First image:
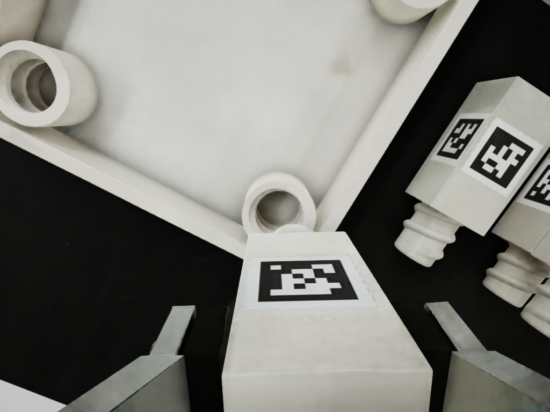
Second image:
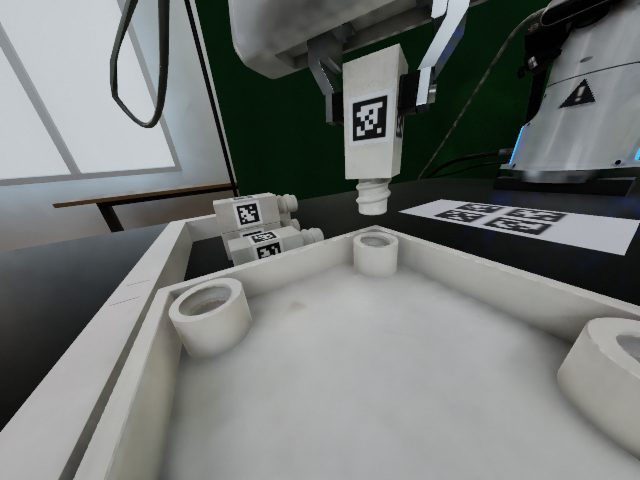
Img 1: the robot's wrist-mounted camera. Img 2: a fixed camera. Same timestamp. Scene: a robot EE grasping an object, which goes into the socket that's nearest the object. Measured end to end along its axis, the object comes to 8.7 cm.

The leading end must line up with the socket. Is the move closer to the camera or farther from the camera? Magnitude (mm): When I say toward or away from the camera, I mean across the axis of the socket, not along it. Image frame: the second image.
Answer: closer, 9.1 mm

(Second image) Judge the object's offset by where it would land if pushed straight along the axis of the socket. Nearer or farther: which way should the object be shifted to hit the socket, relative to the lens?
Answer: Nearer
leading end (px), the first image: (292, 247)
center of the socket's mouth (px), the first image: (277, 215)
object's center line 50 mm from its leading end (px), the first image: (304, 319)
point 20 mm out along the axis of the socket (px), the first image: (278, 229)
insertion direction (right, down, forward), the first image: [-0.02, -0.25, 0.97]
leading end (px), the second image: (372, 212)
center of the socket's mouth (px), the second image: (376, 239)
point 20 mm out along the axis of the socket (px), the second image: (376, 213)
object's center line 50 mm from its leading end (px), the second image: (374, 137)
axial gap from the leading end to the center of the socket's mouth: 18.9 mm
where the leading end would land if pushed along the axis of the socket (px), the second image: (371, 235)
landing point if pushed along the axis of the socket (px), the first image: (289, 232)
